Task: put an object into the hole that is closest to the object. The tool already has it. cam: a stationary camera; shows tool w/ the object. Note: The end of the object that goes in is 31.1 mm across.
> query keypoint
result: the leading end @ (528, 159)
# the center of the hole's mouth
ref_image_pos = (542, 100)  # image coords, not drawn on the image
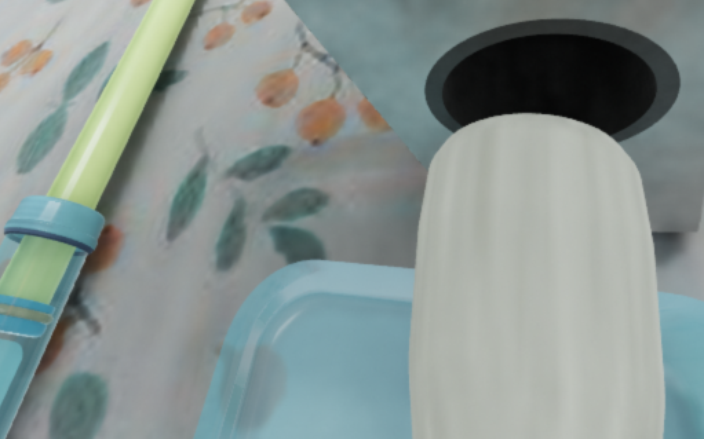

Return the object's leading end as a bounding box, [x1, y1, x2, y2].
[440, 107, 627, 198]
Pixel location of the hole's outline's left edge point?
(443, 102)
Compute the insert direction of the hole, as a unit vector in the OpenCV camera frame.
[0.15, -0.84, 0.52]
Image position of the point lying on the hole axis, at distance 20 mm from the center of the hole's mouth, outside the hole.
(546, 215)
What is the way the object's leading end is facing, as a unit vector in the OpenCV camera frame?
[0.18, -0.81, 0.56]
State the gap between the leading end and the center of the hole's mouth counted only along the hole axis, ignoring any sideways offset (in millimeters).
11 mm
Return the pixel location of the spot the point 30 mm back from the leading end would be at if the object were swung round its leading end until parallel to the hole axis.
(531, 375)
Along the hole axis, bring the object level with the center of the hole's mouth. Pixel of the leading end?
(527, 103)
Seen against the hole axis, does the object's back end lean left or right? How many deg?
left, 0.8°
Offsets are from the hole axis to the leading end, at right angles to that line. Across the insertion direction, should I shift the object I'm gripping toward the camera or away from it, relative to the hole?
I should shift it toward the camera.
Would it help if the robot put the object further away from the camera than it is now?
No
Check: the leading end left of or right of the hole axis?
left
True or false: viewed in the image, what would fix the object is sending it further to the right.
True
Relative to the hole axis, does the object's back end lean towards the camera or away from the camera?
towards
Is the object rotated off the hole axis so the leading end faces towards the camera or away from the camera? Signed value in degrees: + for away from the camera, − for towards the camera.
3.5
